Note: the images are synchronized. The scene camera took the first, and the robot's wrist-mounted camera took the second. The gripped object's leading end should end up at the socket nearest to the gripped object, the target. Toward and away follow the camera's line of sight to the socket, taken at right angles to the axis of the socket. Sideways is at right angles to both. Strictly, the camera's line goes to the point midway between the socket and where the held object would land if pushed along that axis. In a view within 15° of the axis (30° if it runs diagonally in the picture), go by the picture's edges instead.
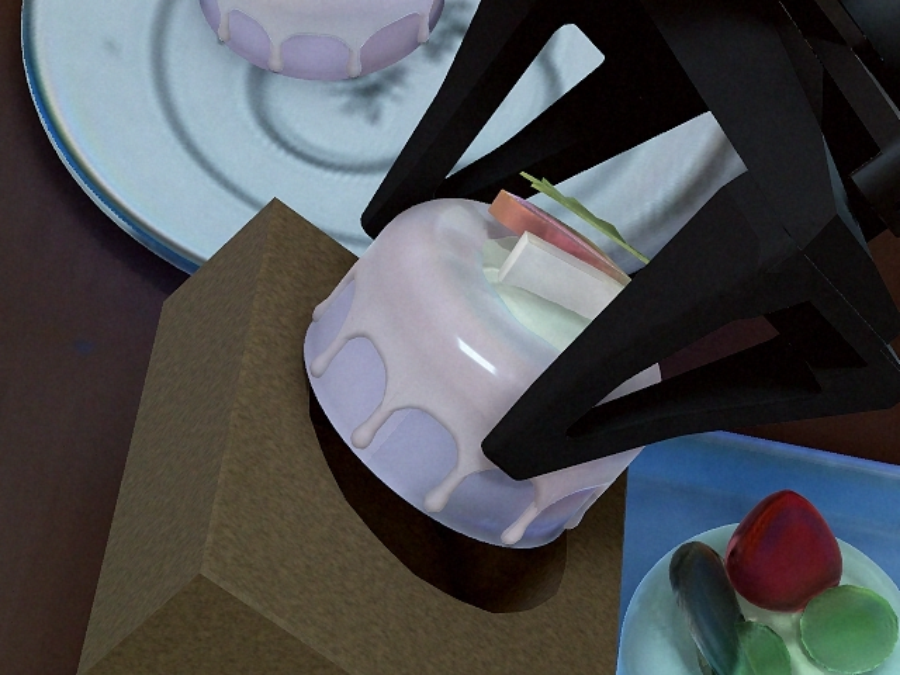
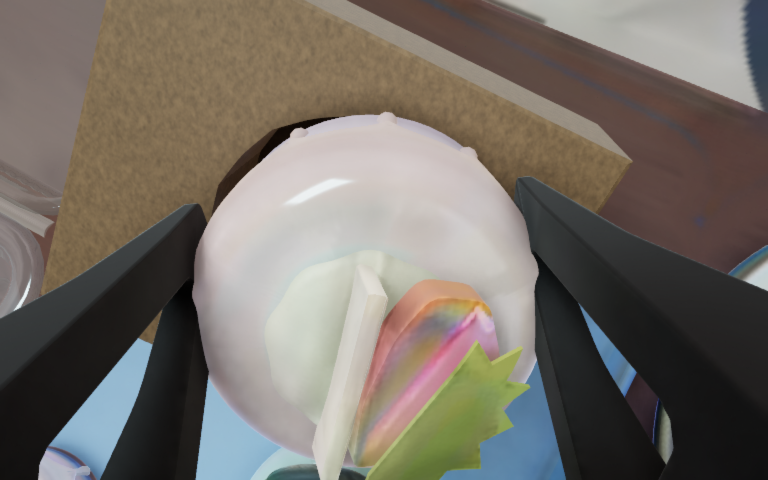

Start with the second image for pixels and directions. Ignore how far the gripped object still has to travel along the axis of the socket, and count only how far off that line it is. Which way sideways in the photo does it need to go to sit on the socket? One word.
left
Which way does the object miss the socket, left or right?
right
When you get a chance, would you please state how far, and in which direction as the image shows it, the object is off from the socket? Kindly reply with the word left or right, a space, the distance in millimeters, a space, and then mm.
right 5.8 mm
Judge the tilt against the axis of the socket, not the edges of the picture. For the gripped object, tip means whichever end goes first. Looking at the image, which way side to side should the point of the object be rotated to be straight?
Right
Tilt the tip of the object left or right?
Right
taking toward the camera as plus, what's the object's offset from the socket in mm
+4.8 mm
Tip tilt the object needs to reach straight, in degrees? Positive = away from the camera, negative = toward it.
-5°
